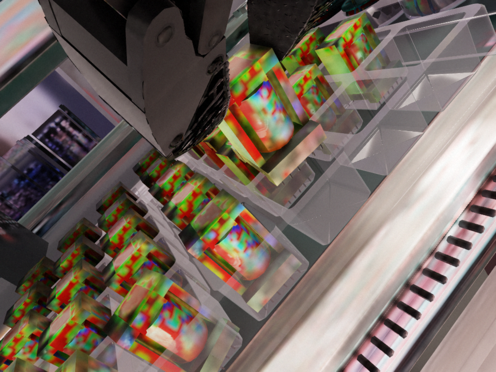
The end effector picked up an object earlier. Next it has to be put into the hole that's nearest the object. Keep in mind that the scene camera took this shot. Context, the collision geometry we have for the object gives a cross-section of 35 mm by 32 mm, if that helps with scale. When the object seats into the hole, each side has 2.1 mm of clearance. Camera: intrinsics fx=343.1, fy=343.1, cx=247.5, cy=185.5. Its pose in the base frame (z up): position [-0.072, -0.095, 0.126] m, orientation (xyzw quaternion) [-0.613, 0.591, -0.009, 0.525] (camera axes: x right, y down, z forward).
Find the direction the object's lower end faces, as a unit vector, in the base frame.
[0.13, 0.20, -0.97]

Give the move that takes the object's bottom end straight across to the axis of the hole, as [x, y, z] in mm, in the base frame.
[-0.3, 0.4, 0.0]

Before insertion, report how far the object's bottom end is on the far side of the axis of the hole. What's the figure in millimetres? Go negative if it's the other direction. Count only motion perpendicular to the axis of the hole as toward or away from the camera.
0.0

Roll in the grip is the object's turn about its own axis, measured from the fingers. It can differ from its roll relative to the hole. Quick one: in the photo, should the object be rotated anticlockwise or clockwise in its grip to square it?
It should be rotated anticlockwise in its grip.

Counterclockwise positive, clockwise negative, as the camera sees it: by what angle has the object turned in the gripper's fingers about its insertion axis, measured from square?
-5°

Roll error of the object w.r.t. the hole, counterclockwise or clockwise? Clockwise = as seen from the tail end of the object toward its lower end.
clockwise

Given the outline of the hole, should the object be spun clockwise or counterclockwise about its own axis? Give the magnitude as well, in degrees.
counterclockwise, 4 degrees

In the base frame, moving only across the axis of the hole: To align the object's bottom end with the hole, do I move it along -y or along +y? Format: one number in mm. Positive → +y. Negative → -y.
0.4

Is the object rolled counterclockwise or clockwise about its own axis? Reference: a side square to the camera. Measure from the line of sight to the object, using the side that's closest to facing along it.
counterclockwise

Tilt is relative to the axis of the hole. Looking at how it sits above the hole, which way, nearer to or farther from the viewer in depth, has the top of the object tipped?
Toward the viewer

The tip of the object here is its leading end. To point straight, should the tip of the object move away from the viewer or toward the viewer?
toward

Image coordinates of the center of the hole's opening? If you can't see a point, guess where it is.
(295, 170)

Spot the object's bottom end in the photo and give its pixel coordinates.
(284, 155)

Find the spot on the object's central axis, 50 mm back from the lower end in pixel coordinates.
(232, 75)

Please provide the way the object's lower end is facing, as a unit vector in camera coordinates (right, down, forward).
[0.49, 0.59, 0.64]

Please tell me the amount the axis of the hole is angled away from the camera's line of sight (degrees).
60 degrees

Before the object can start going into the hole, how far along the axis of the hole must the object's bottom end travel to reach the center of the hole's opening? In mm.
10.6 mm

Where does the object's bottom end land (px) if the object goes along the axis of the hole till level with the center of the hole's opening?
(295, 169)
